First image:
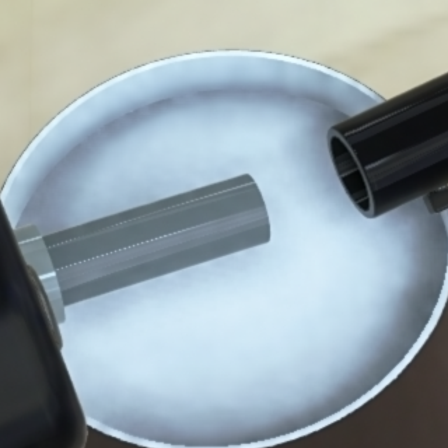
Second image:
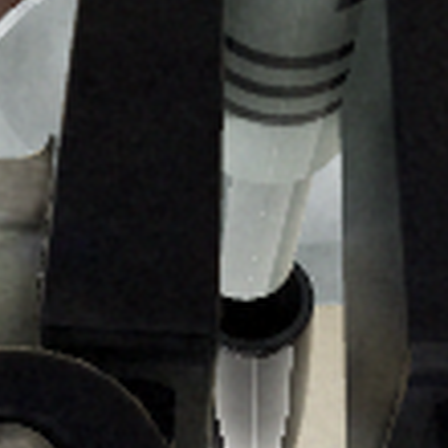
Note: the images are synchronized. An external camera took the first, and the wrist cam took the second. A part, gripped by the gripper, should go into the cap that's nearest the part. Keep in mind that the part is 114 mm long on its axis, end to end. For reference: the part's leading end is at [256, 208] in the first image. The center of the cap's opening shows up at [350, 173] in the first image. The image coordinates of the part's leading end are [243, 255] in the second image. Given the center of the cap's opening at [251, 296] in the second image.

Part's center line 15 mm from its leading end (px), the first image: [141, 244]
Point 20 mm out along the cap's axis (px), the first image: [207, 240]
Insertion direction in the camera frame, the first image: [0.89, -0.42, 0.17]
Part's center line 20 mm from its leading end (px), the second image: [260, 153]
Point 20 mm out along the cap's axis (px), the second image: [251, 187]
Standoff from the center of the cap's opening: 13.4 mm
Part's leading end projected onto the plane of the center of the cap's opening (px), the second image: [244, 322]
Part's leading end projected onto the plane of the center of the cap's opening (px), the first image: [352, 163]
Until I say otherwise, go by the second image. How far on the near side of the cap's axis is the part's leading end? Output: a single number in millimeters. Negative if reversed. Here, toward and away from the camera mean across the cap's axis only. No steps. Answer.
+3.1
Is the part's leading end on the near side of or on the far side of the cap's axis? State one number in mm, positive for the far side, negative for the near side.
-3.1
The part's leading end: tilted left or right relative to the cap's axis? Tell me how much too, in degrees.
4° left
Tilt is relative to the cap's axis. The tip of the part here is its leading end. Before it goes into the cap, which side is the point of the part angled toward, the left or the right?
It's angled toward the left.
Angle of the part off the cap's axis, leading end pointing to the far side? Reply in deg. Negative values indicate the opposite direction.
+7
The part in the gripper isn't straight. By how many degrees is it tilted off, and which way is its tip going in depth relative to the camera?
7°, tip away from the camera
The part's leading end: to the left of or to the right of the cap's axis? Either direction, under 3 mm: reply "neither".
neither
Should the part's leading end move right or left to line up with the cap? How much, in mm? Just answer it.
0.7 mm right
